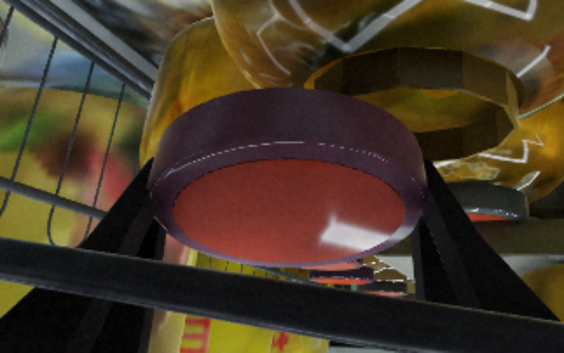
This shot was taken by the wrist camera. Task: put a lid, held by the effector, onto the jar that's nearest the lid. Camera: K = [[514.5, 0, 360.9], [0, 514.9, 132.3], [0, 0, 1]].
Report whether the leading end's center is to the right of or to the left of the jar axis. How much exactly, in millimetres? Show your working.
Leading end at [293, 171], jar at [413, 132]
Gap along the axis ≈ 15.7 mm
Pushed straight on, it lands at [298, 119]
Its miss has a component of 115.5 px left
Scale that way ≈ 3.37 px/mm
Offset = 115.5 / 3.37 = 34.3 mm
So: Left, 34.3 mm
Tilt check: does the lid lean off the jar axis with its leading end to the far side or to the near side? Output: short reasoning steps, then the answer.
If it were straight, the lid would be seen about 73° from end-on
It's seen about 59° from end-on
Its rear end leans 73 - 59 = 14° to the near side, so its leading end points to the far side
So: Far side
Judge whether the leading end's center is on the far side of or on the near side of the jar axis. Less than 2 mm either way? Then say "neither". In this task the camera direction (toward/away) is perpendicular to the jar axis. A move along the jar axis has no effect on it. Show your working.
Leading end at [293, 171], jar at [413, 132]
Gap along the axis ≈ 15.7 mm
Pushed straight on, it lands at [298, 119]
Its miss has a component of 7.8 px to the near side
Scale that way ≈ 1.29 px/mm
Offset = 7.8 / 1.29 = 6.0 mm
So: Near side
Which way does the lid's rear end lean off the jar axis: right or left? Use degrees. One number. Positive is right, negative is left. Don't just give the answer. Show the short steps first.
Leading end at [293, 171]
10 mm back along its center line: [292, 203]
If it were straight, that would be at [290, 206]
The difference has a component of 3.0 px right
At about 3.7 px/mm, that's 3.0 / 3.7 = 0.8 mm
Its rear end leans asin(0.8 / 10) = 5° that way, so its leading end points left
So: 5
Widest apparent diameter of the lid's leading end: 265 px
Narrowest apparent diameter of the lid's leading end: 139 px
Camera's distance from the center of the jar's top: 15.7 cm
